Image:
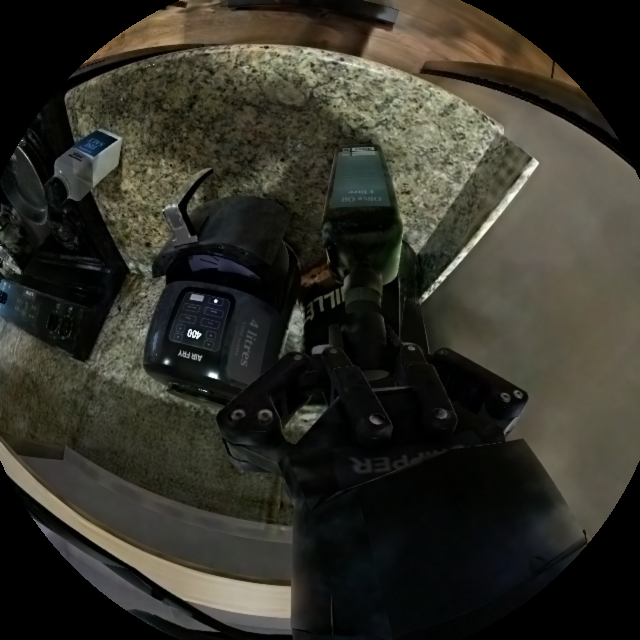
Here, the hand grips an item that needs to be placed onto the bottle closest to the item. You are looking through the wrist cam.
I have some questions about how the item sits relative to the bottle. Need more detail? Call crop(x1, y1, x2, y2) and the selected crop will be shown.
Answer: crop(270, 250, 440, 420)
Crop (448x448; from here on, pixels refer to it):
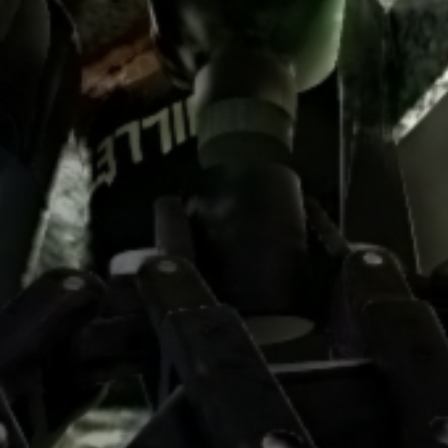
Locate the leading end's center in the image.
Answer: [240, 189]
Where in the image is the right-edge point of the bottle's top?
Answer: [292, 159]
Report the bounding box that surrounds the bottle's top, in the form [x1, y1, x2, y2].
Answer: [197, 130, 291, 182]
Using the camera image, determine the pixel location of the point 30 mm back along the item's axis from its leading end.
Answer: [250, 302]
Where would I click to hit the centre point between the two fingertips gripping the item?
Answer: [233, 228]
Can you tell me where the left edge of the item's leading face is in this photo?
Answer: [180, 194]
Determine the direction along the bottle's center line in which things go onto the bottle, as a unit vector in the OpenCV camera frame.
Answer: [0.11, -0.86, 0.50]
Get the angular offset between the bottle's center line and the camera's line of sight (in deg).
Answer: 57°
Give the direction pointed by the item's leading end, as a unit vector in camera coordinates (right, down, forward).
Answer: [-0.02, -0.89, 0.46]
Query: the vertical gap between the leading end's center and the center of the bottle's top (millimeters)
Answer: 18.6 mm
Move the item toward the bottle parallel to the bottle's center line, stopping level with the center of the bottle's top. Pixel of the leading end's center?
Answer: [241, 130]
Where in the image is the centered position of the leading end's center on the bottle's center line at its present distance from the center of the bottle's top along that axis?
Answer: [243, 214]
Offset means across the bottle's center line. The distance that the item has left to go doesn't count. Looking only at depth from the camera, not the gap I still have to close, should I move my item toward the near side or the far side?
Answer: Toward the far side.
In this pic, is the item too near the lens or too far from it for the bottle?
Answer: Too near
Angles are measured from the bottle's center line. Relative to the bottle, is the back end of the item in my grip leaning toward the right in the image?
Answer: Yes
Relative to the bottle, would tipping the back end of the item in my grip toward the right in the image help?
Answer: No
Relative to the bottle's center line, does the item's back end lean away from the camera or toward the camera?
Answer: away
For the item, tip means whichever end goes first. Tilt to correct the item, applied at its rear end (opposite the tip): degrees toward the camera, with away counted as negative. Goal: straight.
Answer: 4°
